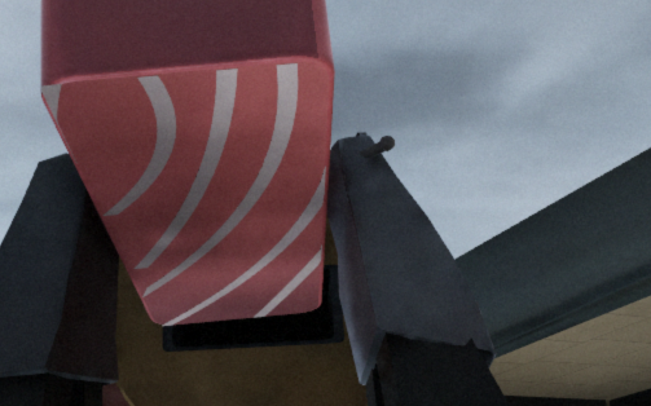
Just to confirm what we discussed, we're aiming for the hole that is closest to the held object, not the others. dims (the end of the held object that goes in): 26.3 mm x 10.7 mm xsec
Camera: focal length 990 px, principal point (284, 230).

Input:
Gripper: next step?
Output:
Roll the held object 3° clockwise, as seen from its rear end. Move the held object 0.2 cm right and 0.3 cm to the far side. Then slide it straight in.
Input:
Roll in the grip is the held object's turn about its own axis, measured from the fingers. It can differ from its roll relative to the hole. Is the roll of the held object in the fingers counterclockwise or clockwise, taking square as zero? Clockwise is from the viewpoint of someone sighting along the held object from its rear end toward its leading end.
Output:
counterclockwise
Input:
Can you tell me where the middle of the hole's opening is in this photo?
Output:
(252, 307)
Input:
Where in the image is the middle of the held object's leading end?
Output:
(235, 288)
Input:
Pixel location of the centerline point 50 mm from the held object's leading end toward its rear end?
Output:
(206, 145)
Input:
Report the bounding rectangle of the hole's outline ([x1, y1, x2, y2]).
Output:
[171, 268, 334, 347]
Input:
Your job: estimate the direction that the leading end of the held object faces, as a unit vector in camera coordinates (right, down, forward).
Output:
[0.02, 0.37, 0.93]
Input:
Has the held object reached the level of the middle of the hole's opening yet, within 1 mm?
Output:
no
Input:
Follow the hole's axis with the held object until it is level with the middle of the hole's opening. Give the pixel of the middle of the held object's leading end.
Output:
(243, 324)
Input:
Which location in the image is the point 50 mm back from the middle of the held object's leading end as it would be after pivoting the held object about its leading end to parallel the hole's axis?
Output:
(205, 152)
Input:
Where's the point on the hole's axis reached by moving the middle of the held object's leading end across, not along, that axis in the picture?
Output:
(245, 269)
